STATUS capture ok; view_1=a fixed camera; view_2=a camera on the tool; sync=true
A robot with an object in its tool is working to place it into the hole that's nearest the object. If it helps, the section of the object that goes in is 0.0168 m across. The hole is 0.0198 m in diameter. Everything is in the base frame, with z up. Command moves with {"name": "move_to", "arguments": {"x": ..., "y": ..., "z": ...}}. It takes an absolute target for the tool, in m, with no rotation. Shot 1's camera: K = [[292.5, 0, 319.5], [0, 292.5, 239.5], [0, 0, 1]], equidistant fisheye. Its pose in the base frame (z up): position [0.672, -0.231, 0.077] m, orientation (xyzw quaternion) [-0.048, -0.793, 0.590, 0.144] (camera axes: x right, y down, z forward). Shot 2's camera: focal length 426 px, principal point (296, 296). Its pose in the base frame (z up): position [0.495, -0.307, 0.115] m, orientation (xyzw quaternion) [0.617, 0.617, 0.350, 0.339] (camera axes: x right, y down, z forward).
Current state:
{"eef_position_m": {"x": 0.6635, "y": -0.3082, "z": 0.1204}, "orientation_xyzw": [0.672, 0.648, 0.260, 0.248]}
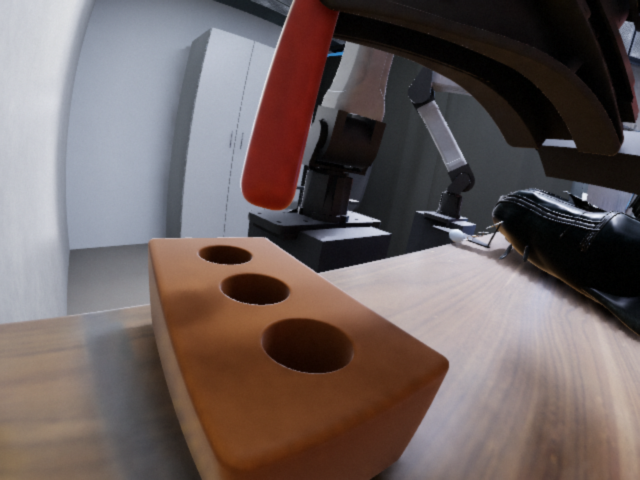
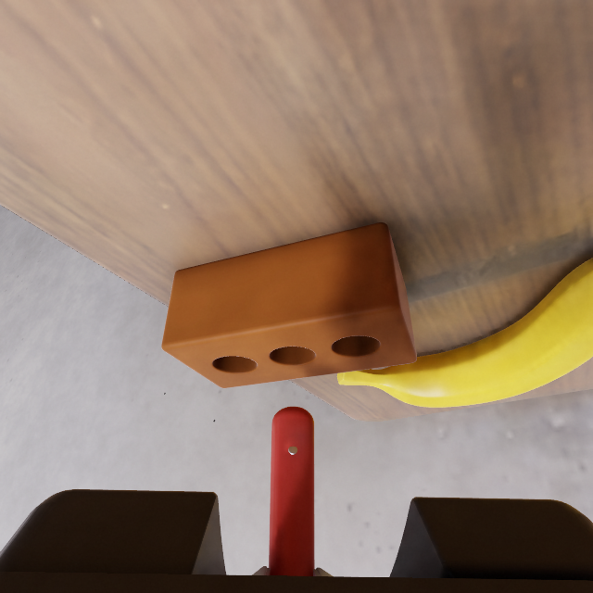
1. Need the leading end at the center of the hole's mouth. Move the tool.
{"name": "move_to", "arguments": {"x": 0.6635, "y": -0.3082, "z": 0.0973}}
